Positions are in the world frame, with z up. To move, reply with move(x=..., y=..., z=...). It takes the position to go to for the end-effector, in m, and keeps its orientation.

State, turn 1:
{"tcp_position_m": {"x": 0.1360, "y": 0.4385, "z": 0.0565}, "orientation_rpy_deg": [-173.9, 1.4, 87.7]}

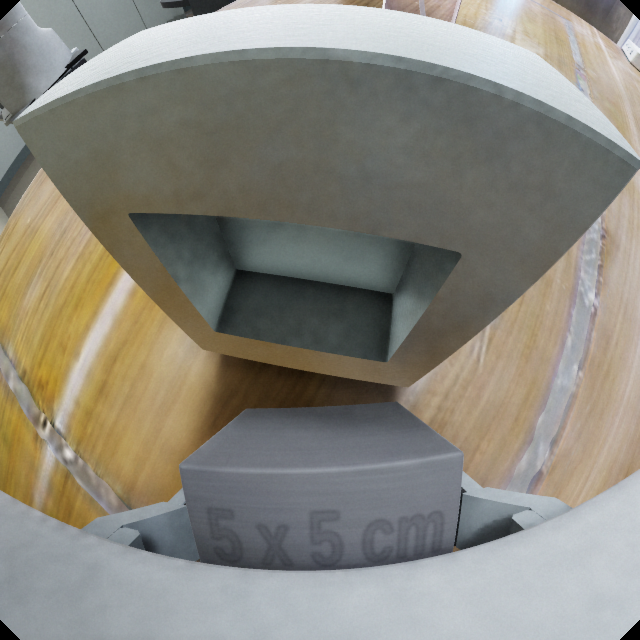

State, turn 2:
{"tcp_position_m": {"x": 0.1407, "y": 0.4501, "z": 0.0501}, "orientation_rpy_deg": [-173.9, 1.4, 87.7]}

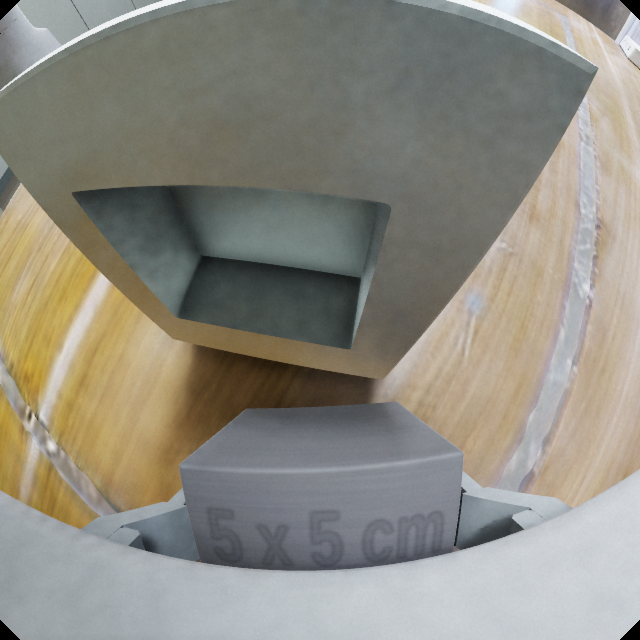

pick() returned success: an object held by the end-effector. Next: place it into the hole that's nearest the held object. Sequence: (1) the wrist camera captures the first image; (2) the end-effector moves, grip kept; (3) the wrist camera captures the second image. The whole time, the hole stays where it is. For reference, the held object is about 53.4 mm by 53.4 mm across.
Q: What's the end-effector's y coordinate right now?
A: 0.4501
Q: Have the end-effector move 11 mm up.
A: move(x=0.1407, y=0.4501, z=0.0611)
